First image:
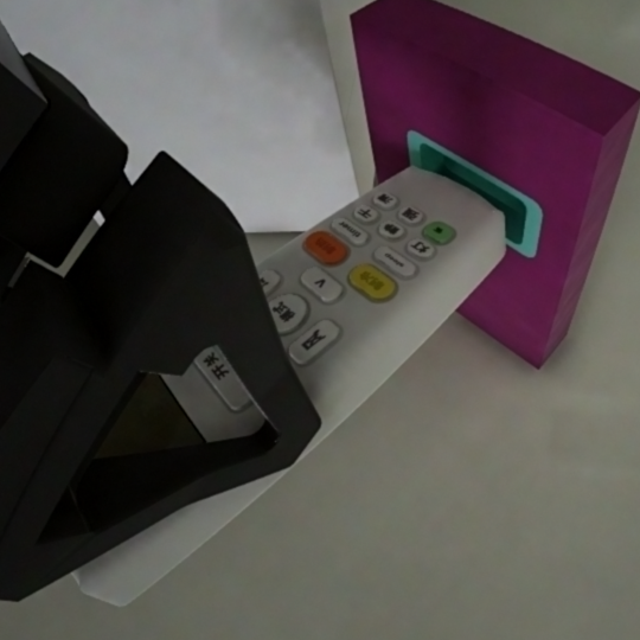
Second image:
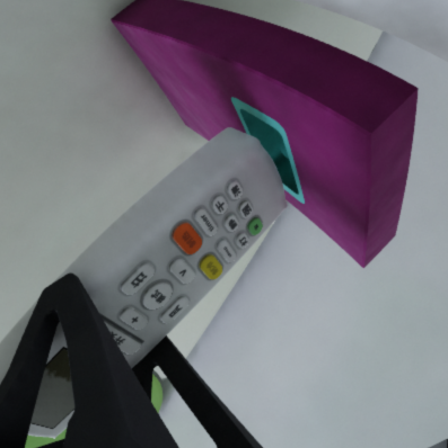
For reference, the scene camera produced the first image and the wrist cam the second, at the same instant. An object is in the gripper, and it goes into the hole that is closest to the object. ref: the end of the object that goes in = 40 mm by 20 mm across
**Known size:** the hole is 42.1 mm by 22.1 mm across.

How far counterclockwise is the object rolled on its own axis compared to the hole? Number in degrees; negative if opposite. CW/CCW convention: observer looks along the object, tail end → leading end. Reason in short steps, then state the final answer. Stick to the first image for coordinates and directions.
Across its leading end, its midline runs from (431, 187) to (497, 223)
Matched to the hole, that would run from (431, 182) to (497, 228)
So it's rolled about 9° counterclockwise
=> +9
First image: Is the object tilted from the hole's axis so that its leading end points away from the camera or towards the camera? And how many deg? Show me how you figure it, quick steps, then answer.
If it were straight, the object would be seen about 61° from end-on
It's seen about 59° from end-on
Its tail end leans 61 - 59 = 2° towards the camera, so its leading end points away from the camera
=> away, 2°
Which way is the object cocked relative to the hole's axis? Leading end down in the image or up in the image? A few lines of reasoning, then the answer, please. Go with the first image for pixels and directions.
Leading end at (463, 204)
50 mm back along its center line: (340, 302)
If it were straight, that would be at (348, 314)
The difference has a component of 14.6 px up in the image
At about 3.64 px/mm, that's 14.6 / 3.64 = 4.0 mm
Its tail end leans asin(4.0 / 50) = 5° that way, so its leading end points down in the image
=> down
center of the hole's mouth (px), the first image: (470, 193)
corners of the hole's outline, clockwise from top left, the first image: (419, 139), (527, 203), (521, 248), (423, 185)
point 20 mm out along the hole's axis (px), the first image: (428, 233)
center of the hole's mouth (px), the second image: (271, 153)
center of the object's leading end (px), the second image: (263, 163)
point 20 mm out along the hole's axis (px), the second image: (235, 186)
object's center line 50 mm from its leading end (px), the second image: (173, 251)
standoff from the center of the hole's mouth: 5.0 mm
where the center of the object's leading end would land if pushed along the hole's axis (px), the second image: (272, 155)
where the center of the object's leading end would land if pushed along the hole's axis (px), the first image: (473, 195)
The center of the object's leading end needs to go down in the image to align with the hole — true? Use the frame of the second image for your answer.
no
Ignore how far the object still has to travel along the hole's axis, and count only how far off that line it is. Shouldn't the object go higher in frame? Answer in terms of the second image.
Yes
